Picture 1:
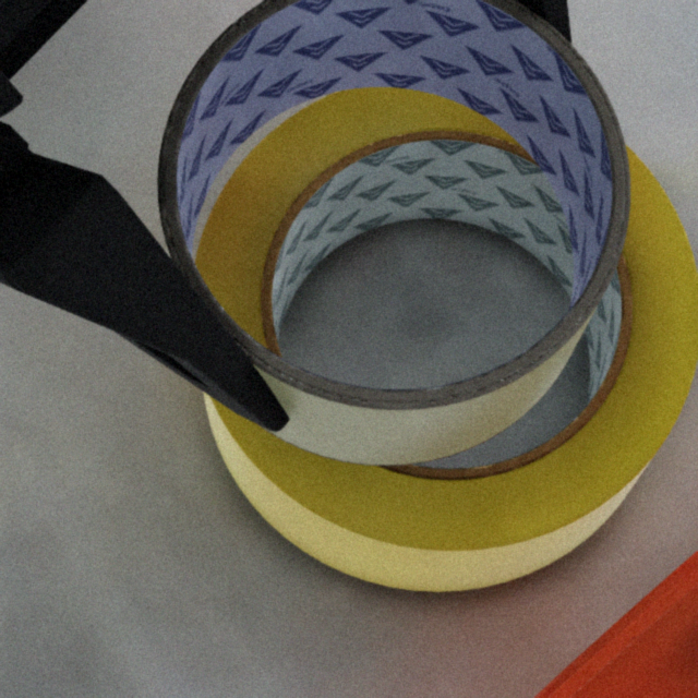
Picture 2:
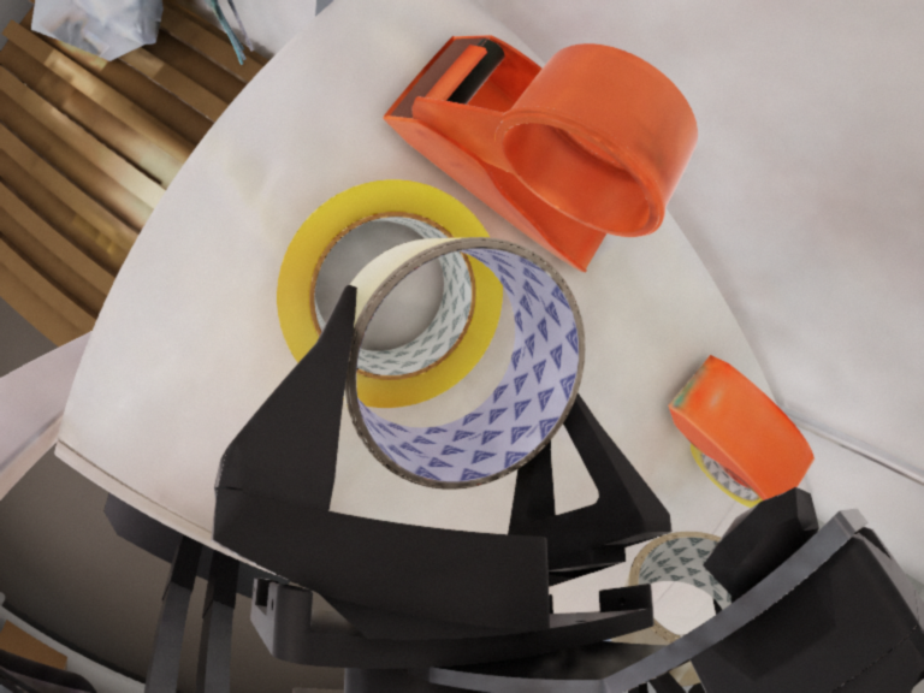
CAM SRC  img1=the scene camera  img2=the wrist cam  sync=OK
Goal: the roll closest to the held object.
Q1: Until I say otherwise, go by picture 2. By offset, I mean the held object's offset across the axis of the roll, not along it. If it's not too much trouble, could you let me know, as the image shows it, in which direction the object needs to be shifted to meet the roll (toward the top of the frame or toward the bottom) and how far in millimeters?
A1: Toward the top of the frame, 13.4 mm
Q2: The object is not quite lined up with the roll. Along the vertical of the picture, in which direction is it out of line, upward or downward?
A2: Downward
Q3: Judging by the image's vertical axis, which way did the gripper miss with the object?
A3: Down
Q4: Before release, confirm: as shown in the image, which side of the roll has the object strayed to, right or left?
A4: Right
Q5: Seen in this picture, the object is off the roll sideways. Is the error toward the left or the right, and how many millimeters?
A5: Toward the right, 8.5 mm
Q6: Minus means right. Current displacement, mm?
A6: -8.5 mm
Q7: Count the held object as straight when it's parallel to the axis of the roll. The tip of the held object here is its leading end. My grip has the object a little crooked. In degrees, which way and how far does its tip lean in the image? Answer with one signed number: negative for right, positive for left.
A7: 2°
